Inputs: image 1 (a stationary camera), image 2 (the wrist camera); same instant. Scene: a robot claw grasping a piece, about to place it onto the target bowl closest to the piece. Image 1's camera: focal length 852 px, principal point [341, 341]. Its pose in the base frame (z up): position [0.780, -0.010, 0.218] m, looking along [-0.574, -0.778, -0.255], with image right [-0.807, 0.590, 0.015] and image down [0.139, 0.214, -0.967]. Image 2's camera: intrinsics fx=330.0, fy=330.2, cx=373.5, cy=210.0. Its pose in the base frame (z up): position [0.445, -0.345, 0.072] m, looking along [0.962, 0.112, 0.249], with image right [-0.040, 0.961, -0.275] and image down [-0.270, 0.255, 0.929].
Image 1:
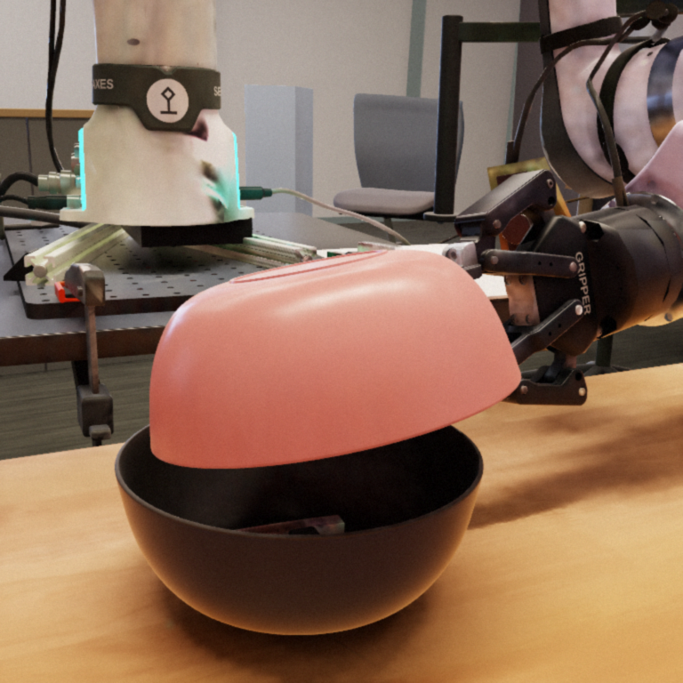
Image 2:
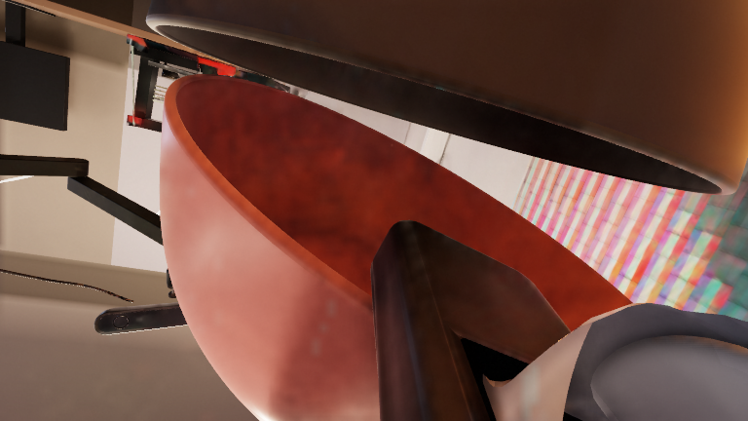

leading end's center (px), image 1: [335, 405]
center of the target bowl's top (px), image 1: [301, 450]
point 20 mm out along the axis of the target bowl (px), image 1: [301, 410]
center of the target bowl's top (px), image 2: [422, 118]
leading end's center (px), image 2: [436, 191]
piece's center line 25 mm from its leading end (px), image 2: [402, 246]
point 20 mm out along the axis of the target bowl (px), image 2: [406, 169]
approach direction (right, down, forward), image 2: [0.28, -0.93, -0.25]
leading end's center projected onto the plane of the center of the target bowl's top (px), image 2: [458, 127]
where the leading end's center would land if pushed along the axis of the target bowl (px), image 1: [335, 452]
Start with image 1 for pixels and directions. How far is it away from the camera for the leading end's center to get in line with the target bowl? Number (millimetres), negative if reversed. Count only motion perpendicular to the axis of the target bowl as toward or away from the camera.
2
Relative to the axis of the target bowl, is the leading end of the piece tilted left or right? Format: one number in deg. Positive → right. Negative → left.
11.5
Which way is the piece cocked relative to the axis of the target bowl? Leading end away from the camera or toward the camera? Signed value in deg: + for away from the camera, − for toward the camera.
-6.6
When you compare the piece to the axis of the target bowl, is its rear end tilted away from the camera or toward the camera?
away
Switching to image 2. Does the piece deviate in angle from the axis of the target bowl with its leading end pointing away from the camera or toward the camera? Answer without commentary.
toward
